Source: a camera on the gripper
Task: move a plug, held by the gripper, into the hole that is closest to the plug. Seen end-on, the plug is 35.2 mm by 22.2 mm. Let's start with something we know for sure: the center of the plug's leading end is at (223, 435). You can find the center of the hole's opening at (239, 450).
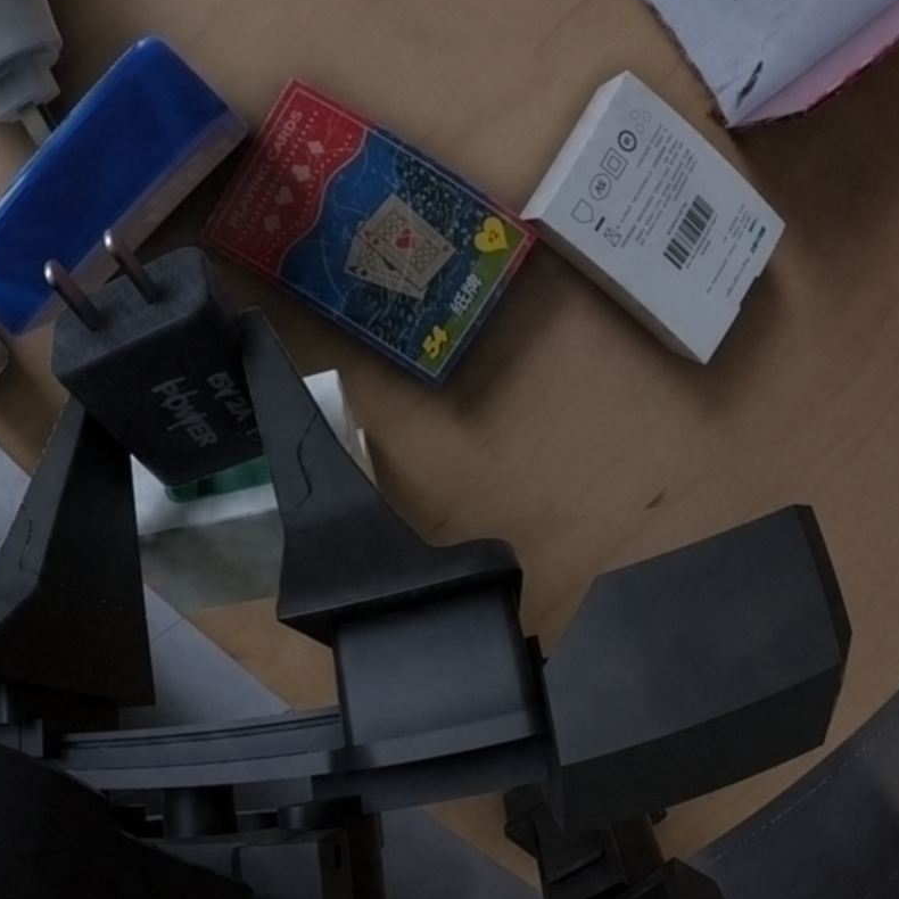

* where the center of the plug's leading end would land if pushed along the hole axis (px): (233, 454)
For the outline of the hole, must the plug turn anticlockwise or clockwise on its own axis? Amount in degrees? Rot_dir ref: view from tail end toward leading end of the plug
clockwise, 5°
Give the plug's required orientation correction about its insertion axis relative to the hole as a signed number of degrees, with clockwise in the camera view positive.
5°
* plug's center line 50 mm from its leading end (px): (110, 291)
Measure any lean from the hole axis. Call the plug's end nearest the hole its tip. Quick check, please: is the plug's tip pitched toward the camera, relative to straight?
No
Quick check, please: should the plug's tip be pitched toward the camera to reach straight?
Yes
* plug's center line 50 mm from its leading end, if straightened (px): (131, 264)
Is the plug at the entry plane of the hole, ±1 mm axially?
no
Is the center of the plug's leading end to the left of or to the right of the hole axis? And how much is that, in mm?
left, 1.8 mm
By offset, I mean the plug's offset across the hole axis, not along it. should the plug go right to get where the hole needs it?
yes
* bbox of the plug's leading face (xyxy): [158, 382, 295, 489]
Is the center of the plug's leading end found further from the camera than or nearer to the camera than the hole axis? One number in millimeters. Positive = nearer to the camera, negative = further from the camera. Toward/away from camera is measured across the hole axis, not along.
0.3
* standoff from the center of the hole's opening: 7.2 mm
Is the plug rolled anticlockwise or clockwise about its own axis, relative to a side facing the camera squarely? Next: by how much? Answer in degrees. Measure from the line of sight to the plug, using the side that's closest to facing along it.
clockwise, 23°
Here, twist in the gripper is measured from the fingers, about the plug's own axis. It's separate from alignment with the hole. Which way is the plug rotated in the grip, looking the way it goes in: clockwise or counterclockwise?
counterclockwise
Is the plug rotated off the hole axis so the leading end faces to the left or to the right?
right
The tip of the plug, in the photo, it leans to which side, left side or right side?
right
